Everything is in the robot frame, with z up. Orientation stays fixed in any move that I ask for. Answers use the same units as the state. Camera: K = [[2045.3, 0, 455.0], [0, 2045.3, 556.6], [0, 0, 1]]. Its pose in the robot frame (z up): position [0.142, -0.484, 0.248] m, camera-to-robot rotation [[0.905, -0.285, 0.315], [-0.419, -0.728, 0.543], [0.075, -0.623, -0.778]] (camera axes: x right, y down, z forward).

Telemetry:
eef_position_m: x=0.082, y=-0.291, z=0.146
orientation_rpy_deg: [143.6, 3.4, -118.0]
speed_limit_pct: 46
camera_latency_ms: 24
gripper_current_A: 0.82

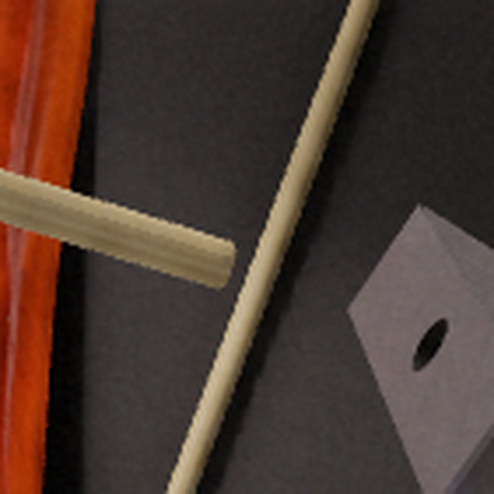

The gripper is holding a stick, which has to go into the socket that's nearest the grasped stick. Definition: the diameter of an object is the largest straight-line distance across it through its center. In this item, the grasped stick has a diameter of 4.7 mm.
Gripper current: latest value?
0.82 A

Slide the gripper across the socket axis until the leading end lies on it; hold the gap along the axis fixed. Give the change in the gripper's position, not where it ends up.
x=0.002, y=0.001, z=0.002

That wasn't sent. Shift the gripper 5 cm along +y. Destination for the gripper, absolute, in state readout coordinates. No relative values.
x=0.082, y=-0.241, z=0.146
